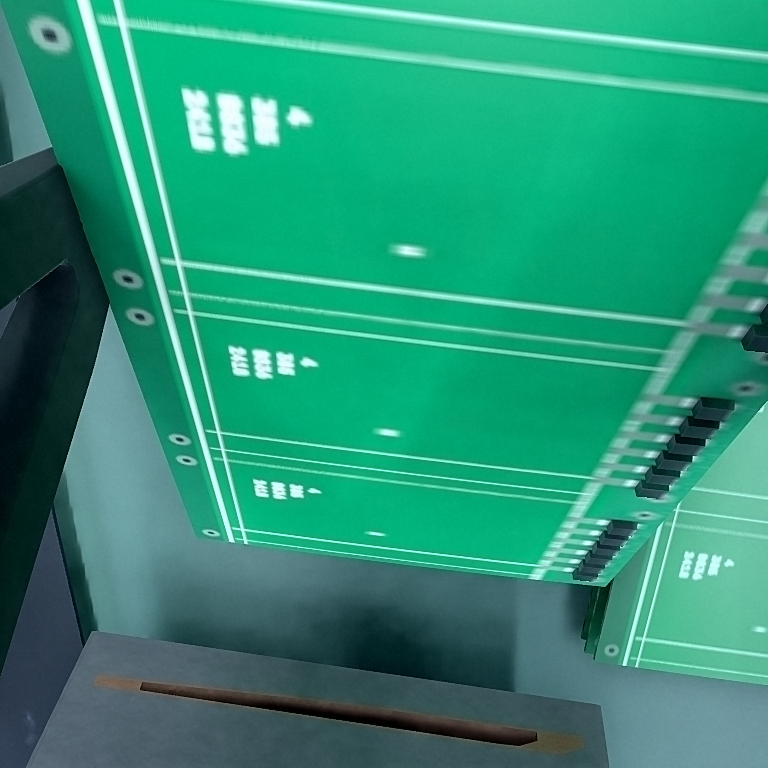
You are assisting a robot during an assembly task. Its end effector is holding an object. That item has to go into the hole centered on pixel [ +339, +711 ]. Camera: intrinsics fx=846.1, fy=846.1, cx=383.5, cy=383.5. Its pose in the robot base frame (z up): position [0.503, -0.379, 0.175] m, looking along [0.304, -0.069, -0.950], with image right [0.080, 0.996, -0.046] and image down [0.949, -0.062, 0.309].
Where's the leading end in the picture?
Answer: [400, 559]
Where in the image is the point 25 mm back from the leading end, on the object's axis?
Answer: [410, 508]
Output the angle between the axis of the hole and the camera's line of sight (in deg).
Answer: 36
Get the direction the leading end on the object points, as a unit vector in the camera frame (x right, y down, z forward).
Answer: [-0.05, 0.53, 0.85]
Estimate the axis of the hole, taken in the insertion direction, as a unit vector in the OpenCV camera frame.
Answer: [-0.11, 0.83, 0.55]
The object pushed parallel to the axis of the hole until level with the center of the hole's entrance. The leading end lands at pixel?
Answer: [383, 663]
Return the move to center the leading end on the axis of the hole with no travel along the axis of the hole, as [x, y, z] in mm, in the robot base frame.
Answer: [1.7, -8.6, 12.7]
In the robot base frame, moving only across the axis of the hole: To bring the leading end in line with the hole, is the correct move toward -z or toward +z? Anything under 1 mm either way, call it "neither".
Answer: +z
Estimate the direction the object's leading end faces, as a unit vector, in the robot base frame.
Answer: [0.75, -0.14, -0.64]
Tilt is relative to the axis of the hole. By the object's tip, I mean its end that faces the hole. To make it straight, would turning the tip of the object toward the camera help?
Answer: Yes
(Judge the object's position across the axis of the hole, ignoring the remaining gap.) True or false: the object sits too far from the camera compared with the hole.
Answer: True
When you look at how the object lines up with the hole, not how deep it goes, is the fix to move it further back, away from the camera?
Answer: No
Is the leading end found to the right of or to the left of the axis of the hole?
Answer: right
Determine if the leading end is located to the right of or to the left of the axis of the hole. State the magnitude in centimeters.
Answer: 0.77 cm right
